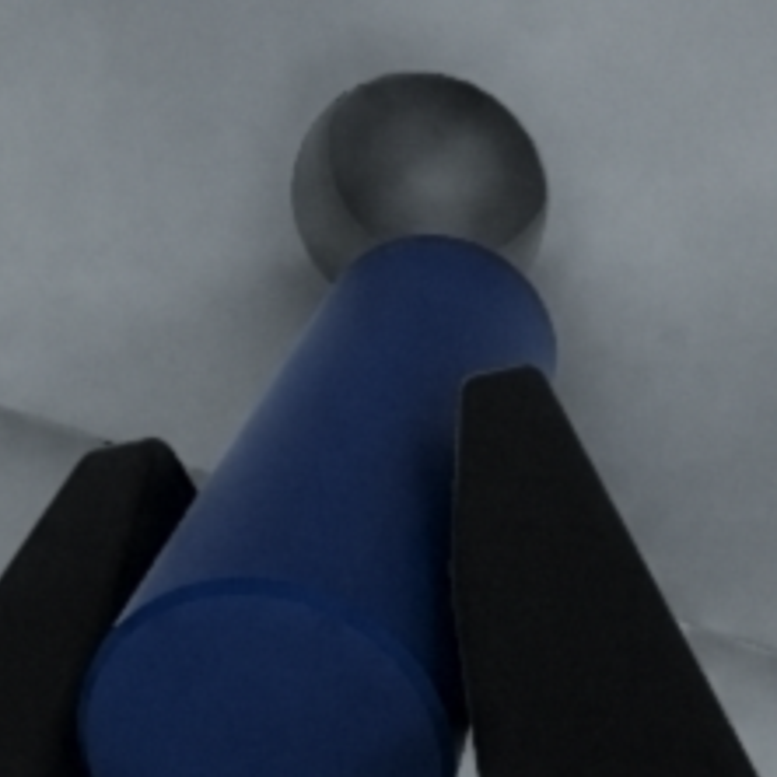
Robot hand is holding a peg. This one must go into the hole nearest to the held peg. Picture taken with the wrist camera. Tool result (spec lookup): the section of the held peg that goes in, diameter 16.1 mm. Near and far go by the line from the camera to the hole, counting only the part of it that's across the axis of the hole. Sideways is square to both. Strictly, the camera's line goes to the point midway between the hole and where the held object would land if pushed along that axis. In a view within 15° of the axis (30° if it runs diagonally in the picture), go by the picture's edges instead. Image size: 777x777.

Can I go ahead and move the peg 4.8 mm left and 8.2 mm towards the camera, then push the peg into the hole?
Yes. It's already straight, so go ahead.
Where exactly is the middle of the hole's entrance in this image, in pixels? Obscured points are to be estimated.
(418,199)
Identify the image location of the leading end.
(436,349)
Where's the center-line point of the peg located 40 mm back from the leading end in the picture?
(314,644)
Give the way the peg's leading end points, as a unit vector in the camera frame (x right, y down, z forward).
[0.14, -0.32, 0.94]
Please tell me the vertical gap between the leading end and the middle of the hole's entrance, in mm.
2.8 mm
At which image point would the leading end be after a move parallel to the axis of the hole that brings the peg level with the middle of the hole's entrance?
(441,335)
